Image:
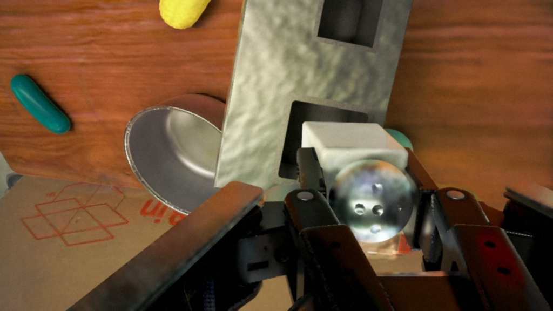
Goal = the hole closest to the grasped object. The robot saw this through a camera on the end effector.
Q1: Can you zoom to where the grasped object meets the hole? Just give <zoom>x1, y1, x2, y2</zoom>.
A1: <zoom>240, 30, 470, 260</zoom>
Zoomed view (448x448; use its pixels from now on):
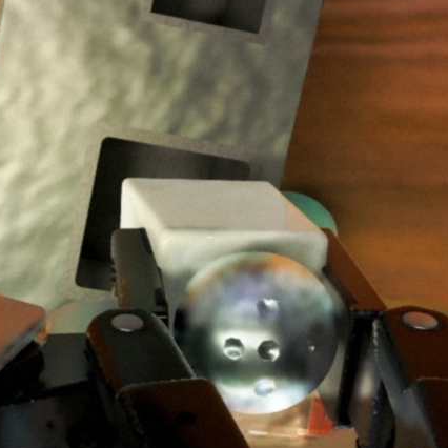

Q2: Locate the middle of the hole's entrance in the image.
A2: (162, 224)

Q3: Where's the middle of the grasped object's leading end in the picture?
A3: (193, 252)

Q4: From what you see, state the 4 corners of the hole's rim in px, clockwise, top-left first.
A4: (102, 135), (252, 162), (218, 308), (73, 286)

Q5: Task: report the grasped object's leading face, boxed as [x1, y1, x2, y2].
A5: [116, 177, 271, 326]

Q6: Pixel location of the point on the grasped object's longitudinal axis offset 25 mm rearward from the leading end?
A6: (210, 275)

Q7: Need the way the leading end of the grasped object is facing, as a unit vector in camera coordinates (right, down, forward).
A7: [-0.01, -0.17, 0.98]

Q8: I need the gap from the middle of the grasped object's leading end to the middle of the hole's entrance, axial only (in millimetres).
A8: 15.6

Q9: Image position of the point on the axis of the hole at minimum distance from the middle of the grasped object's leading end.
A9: (176, 237)

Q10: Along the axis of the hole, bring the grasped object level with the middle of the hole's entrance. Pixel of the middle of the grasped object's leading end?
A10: (177, 238)

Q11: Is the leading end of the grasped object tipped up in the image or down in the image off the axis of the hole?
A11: down

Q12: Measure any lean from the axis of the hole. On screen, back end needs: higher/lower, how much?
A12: Lower, 2.5°

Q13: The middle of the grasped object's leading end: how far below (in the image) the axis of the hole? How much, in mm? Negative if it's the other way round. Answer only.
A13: 3.8

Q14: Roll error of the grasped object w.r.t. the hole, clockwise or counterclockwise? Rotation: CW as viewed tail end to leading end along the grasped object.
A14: counterclockwise

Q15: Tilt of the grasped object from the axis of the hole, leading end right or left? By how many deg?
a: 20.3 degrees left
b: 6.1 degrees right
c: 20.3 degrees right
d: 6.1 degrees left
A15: b

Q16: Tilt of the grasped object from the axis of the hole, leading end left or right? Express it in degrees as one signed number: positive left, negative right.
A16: -6.1

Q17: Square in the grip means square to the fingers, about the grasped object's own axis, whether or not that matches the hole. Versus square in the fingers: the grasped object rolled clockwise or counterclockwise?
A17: clockwise
